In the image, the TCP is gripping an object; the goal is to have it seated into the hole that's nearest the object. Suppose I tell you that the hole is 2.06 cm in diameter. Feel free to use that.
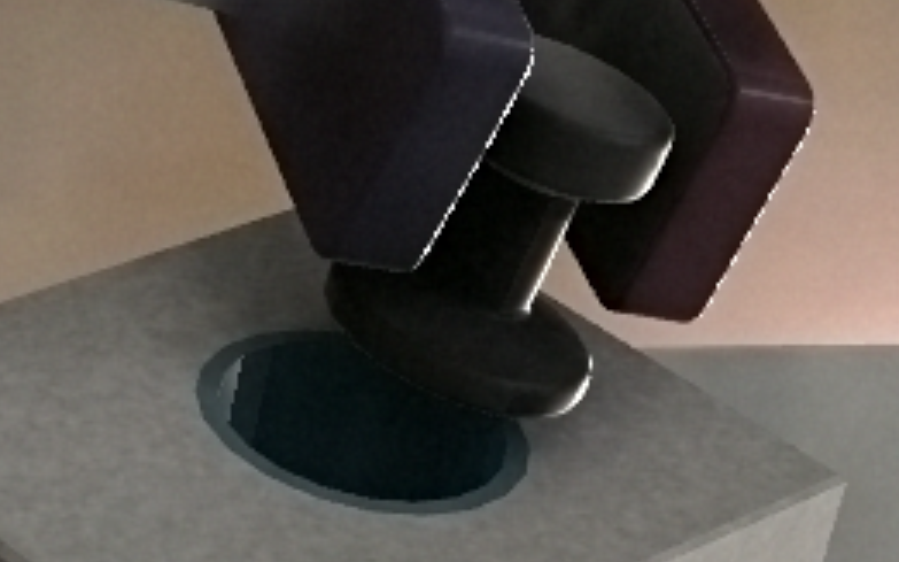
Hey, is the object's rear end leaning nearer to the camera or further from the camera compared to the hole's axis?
further
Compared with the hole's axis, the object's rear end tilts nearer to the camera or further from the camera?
further
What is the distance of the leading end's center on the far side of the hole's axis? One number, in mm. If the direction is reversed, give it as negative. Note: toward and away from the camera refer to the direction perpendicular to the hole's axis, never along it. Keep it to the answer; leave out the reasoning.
6.4
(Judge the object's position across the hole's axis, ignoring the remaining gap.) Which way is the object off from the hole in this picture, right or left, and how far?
Right, 4.6 mm
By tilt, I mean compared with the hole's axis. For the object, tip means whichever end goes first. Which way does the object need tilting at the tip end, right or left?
Right
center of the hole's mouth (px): (362, 418)
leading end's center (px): (447, 345)
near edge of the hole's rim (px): (343, 492)
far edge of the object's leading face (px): (457, 292)
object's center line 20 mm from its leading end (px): (559, 106)
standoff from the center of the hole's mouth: 4.0 mm
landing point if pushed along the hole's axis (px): (436, 392)
